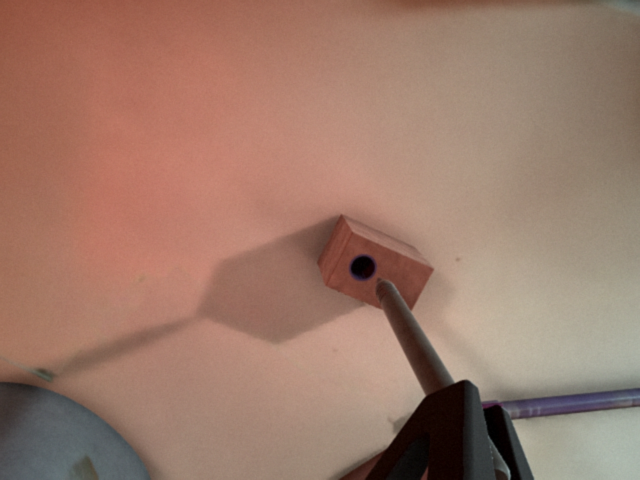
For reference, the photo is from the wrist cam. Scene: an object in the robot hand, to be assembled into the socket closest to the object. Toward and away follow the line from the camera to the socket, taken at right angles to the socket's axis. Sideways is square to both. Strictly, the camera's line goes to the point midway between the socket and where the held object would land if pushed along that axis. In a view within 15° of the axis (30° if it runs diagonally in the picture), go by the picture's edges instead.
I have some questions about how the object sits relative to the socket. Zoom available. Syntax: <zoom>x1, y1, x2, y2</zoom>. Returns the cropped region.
<zoom>320, 240, 420, 340</zoom>
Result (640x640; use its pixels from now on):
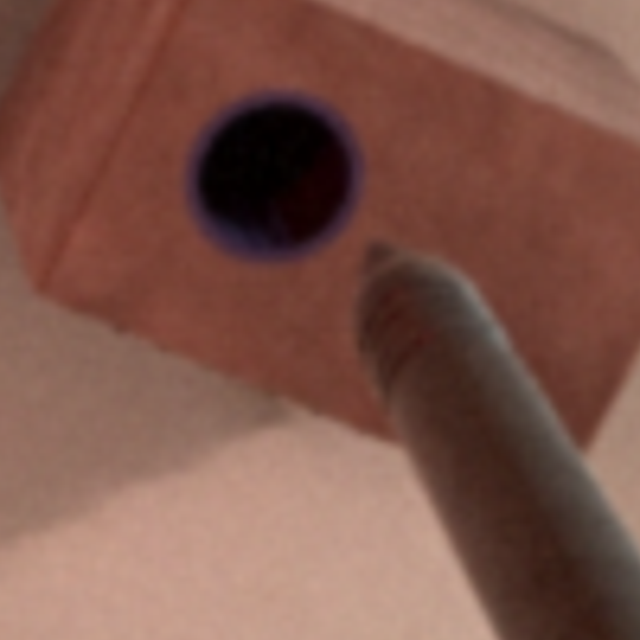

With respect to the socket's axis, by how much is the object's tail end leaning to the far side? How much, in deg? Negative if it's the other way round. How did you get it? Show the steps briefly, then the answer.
If it were straight, the object would be seen about 23° from end-on
It's seen about 19° from end-on
Its tail end leans 23 - 19 = 4° to the near side, so its leading end points to the far side
Answer: -4

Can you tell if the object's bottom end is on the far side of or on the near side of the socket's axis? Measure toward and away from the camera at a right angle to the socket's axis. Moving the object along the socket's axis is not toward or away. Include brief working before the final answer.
Leading end at (372, 245), socket at (274, 177)
Gap along the axis ≈ 7.6 mm
Pushed straight in, it lands at (349, 206)
Its miss has a component of 62.8 px to the far side
Scale that way ≈ 14.06 px/mm
Offset = 62.8 / 14.06 = 4.5 mm
Answer: far side
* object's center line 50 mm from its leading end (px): (525, 516)
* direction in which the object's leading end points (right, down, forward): [-0.06, -0.22, 0.97]
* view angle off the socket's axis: 21 degrees
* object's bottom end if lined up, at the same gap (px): (296, 215)
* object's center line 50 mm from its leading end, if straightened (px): (568, 564)
